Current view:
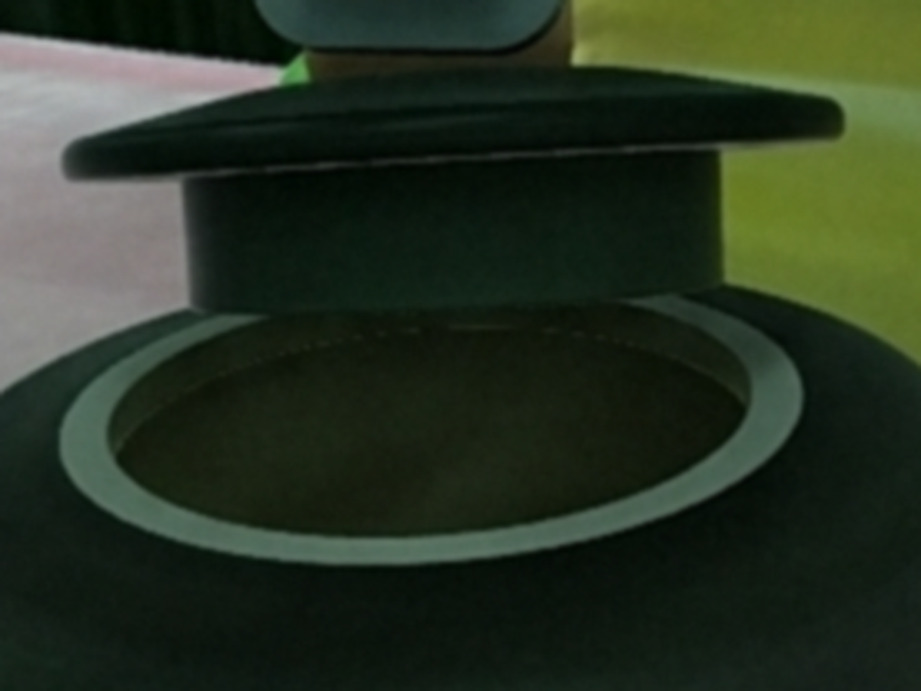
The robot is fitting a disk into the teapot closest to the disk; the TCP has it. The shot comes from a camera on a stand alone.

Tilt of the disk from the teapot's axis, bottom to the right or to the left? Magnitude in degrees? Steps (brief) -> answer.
Bottom at x=453, y=294
10 mm back along its center line: x=447, y=168
If it were straight, that would be at x=444, y=172
The difference has a component of 3.4 px to the right
At about 12.87 px/mm, that's 3.4 / 12.87 = 0.3 mm
Its rear end leans asin(0.3 / 10) = 2° that way, so its bottom points to the left
=> left, 2 deg

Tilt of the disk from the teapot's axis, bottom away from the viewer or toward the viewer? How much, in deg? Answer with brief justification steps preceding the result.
If it were straight, the disk would be seen about 71° from end-on
It's seen about 87° from end-on
Its rear end leans 87 - 71 = 16° away from the viewer, so its bottom points toward the viewer
=> toward, 16 deg

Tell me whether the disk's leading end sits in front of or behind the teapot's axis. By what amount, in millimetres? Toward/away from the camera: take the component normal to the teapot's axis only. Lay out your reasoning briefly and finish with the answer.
Bottom at x=453, y=294, teapot at x=423, y=391
Gap along the axis ≈ 7.0 mm
Pushed straight in, it lands at x=458, y=376
Its miss has a component of 12.4 px away from the viewer
Scale that way ≈ 4.64 px/mm
Offset = 12.4 / 4.64 = 2.7 mm
=> behind, 2.7 mm

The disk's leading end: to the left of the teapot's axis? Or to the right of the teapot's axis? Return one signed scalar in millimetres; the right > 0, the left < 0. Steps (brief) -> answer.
Bottom at x=453, y=294, teapot at x=423, y=391
Gap along the axis ≈ 7.0 mm
Pushed straight in, it lands at x=458, y=376
Its miss has a component of 36.0 px to the right
Scale that way ≈ 12.53 px/mm
Offset = 36.0 / 12.53 = 2.9 mm
=> +2.9

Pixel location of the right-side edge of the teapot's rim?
x=749, y=367

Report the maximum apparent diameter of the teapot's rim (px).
644 px

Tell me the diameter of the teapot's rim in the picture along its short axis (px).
244 px

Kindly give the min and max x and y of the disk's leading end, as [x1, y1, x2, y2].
[188, 276, 723, 317]

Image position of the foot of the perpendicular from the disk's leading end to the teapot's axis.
x=417, y=308
